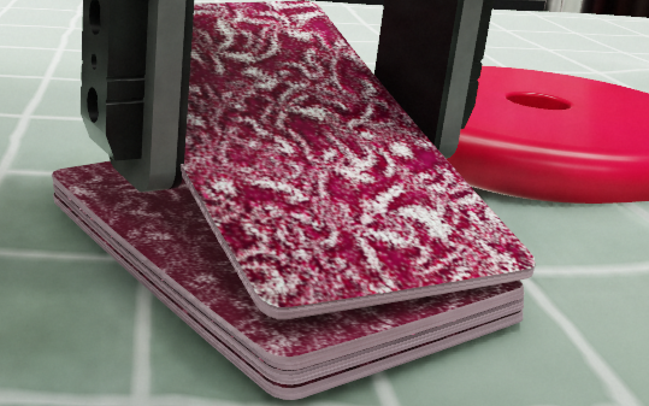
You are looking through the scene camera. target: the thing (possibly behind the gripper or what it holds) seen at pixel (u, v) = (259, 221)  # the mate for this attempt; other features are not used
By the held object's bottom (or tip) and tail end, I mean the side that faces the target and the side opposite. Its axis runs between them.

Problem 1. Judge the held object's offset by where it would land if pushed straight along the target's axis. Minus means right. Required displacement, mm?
5.1 mm
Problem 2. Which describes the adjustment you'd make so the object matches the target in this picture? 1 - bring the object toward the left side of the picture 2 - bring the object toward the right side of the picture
1
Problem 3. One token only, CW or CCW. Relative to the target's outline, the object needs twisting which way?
CCW
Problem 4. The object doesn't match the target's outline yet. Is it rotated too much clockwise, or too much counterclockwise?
It's rotated too much clockwise.
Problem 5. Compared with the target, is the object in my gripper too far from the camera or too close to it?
It's too far from the camera.
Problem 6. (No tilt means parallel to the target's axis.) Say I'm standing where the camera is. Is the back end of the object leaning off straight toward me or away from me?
Toward
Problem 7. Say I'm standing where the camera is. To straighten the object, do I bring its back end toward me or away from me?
Away
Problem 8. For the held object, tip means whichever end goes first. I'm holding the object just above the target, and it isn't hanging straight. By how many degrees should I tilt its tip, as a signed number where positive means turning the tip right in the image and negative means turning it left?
13.1°
